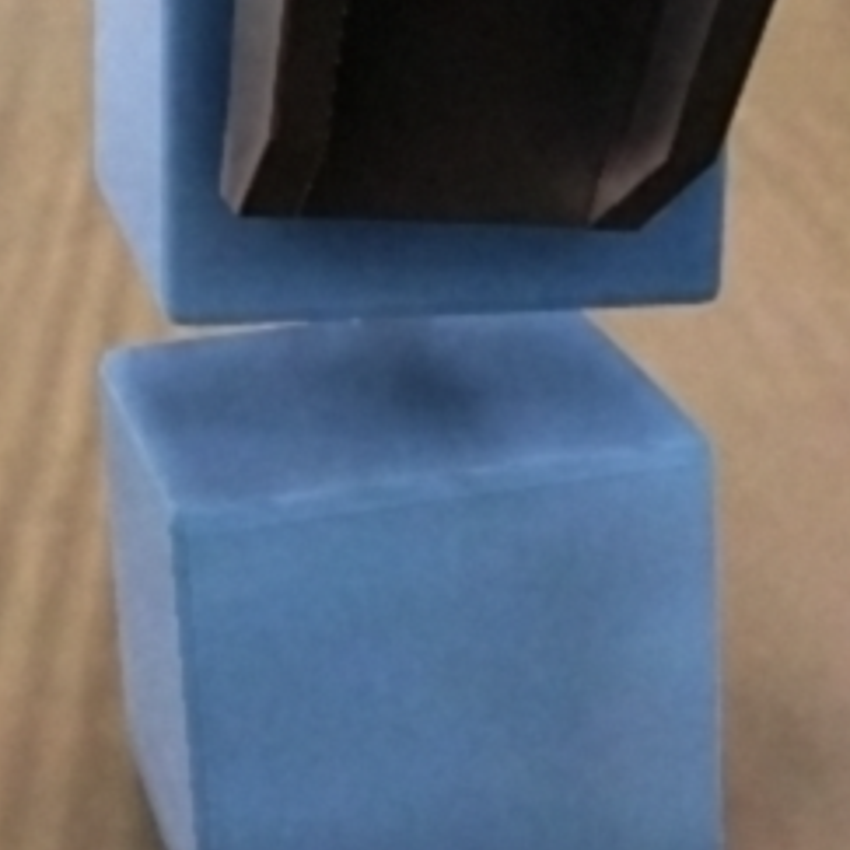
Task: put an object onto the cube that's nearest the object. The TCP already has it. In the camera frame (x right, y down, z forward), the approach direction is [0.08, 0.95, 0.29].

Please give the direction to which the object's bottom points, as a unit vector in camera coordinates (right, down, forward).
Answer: [-0.02, 0.96, 0.28]
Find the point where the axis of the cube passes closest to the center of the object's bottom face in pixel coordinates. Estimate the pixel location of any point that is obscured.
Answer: [374, 228]
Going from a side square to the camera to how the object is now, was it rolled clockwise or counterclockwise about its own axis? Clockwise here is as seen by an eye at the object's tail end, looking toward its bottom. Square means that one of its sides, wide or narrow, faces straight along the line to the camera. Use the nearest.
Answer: Counterclockwise
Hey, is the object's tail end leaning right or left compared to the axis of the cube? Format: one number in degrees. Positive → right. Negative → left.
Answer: +5
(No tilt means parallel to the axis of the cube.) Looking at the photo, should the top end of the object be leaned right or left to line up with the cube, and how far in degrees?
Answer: Left, 5°
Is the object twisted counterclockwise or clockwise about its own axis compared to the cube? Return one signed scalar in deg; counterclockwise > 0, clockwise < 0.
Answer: +1
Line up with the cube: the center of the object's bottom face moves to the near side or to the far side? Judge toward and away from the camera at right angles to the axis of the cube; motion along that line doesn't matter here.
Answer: Far side
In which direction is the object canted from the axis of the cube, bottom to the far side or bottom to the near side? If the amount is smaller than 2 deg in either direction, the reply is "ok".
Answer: ok
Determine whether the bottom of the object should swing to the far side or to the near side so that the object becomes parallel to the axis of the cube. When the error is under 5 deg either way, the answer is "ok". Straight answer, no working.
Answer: ok
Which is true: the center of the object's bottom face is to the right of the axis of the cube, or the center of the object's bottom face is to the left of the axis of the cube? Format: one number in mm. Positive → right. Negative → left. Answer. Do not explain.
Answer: +0.7
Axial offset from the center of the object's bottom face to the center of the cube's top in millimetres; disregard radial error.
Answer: 9.0 mm
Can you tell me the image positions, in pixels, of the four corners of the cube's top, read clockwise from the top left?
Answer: [94, 341], [568, 278], [720, 432], [165, 512]
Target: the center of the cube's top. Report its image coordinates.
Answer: [386, 383]
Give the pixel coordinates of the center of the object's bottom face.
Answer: [387, 237]
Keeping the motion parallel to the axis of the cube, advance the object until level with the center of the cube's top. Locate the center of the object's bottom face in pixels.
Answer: [399, 394]
